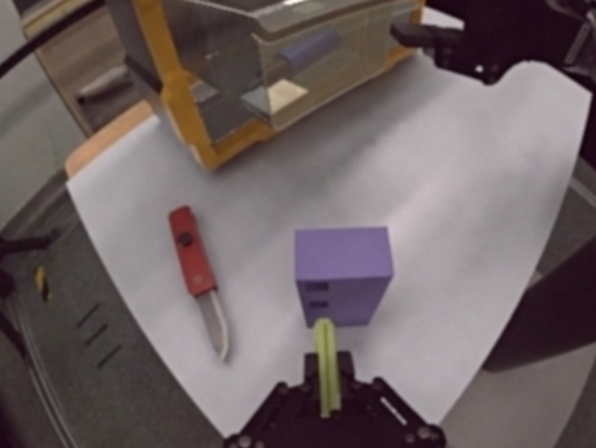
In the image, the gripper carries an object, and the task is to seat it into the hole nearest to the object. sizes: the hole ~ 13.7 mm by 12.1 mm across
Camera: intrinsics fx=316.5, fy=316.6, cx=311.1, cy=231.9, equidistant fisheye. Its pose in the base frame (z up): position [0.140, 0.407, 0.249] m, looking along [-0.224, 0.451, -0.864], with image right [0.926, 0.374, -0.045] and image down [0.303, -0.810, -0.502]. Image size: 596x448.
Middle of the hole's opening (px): [317, 304]
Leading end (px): [322, 320]
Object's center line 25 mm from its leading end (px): [324, 361]
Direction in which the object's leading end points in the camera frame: [-0.04, -0.88, 0.48]
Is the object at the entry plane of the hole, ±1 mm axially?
No
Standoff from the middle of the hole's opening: 10 mm
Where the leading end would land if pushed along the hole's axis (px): [322, 304]
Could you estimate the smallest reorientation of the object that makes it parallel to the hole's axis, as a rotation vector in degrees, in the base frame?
[-1, -1, -1]
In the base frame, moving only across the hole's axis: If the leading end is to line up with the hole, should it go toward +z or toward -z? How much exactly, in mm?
Can't tell exactly from this view: somewhere between 7 mm -z and 5 mm +z. I'd look again from closer, or from another side.
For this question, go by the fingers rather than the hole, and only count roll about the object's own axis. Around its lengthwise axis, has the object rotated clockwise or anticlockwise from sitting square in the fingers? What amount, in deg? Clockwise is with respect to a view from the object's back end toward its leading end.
Can't tell exactly from this view: somewhere between 23 deg clockwise and 8 deg anticlockwise. I'd look again from closer, or from another side.
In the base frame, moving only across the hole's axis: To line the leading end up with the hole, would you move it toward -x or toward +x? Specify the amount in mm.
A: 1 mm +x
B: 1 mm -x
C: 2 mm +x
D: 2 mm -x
D
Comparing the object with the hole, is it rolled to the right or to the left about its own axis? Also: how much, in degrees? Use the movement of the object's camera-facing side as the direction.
Unclear from this view: somewhere between 6 deg right and 37 deg right. A closer look or another angle would help.
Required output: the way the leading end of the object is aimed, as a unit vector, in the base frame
[-0.41, 0.91, 0.02]
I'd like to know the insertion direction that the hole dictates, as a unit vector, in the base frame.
[-0.39, 0.92, 0.00]
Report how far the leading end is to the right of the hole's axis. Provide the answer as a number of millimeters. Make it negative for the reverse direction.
3
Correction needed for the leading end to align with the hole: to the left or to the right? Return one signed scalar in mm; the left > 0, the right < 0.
3
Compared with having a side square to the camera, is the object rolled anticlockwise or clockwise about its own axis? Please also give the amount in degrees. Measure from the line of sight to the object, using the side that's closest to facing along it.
Can't tell exactly from this view: somewhere between 32 deg clockwise and 1 deg clockwise. A closer look or another angle would help.
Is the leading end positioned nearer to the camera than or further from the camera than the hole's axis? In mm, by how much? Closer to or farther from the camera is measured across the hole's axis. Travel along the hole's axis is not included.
Hard to tell from this view: probably between 7 mm nearer and 5 mm further. A closer look or another angle would help.
